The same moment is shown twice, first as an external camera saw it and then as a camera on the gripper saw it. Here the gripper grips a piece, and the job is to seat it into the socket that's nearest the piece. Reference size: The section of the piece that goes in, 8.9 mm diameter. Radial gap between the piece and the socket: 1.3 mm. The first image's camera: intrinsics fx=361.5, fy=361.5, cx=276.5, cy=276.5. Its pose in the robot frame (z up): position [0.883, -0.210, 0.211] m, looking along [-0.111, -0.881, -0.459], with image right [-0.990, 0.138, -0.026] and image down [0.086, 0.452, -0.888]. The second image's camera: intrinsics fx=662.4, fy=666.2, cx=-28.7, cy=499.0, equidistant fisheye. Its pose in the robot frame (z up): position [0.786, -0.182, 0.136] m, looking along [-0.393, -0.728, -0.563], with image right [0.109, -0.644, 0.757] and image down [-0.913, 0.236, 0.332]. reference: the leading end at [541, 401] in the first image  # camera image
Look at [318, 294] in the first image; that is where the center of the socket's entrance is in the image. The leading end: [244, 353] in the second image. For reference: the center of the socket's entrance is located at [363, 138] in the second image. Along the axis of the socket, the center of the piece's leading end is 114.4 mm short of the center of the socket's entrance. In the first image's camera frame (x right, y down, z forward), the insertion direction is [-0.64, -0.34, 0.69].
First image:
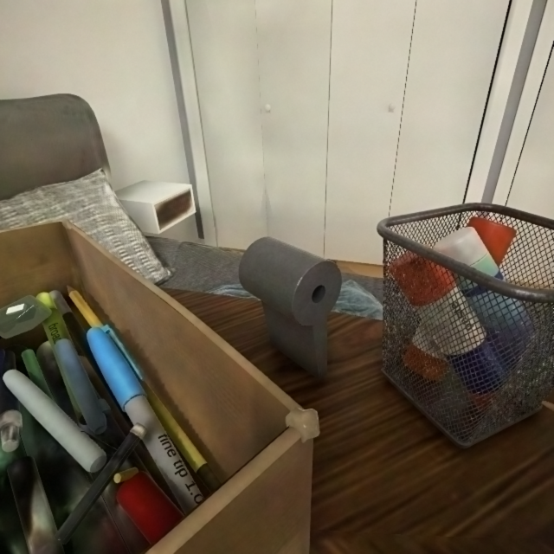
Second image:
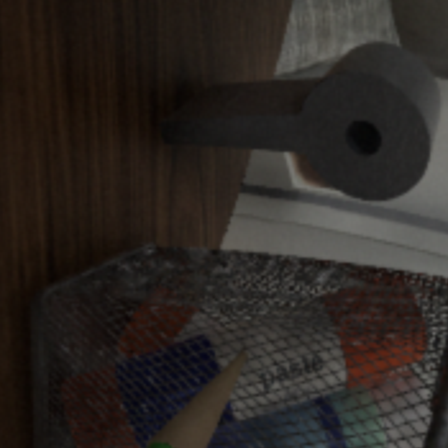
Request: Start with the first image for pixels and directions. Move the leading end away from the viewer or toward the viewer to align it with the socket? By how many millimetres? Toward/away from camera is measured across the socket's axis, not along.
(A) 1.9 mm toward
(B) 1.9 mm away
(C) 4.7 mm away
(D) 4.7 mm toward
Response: A
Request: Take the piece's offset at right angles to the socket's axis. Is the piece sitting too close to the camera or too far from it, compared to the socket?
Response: Too far
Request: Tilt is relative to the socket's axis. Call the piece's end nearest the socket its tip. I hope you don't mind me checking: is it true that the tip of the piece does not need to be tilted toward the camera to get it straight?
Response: Yes
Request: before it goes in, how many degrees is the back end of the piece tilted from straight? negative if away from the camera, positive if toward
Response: -13°
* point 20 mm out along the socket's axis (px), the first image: [344, 307]
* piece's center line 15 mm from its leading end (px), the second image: [202, 414]
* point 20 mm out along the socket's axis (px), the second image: [351, 158]
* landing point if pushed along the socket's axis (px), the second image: [364, 147]
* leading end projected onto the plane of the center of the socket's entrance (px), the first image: [322, 291]
